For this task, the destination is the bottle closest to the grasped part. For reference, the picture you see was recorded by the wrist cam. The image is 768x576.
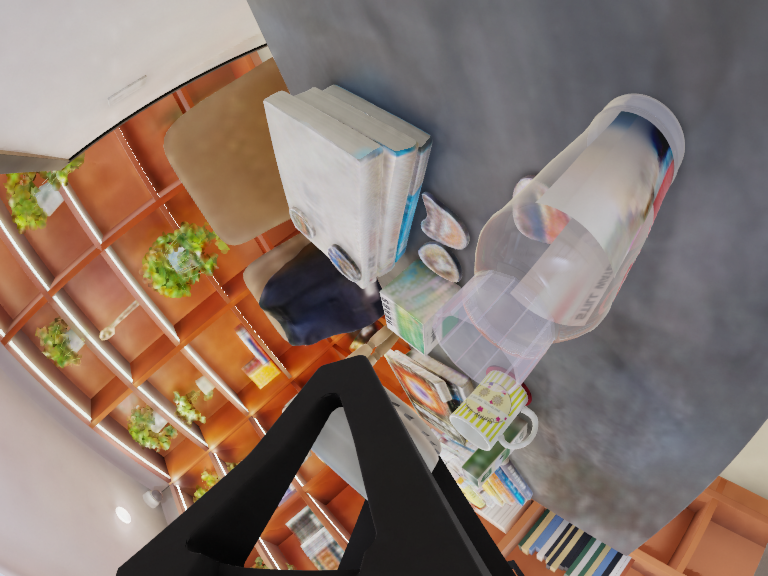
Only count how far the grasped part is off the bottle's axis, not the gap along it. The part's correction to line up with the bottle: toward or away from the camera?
Toward

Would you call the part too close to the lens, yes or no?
No

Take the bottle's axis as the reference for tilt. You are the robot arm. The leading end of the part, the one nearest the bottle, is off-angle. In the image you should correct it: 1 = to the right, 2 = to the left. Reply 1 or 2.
1

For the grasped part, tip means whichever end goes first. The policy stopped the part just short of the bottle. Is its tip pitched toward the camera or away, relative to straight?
Its tip is pitched away from the camera.

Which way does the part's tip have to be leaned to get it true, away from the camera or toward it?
Toward

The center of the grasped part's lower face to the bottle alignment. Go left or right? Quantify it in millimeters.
6 mm right
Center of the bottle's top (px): (474, 355)
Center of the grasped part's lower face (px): (392, 412)
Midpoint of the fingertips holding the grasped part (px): (379, 406)
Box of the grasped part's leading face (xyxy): [345, 368, 442, 453]
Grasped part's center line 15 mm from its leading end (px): (358, 449)
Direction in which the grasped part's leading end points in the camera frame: [0.65, -0.62, 0.43]
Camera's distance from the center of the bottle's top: 12.2 cm
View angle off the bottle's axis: 66°
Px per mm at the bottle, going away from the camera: 1.3
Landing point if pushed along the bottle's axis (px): (458, 344)
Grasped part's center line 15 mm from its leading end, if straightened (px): (356, 447)
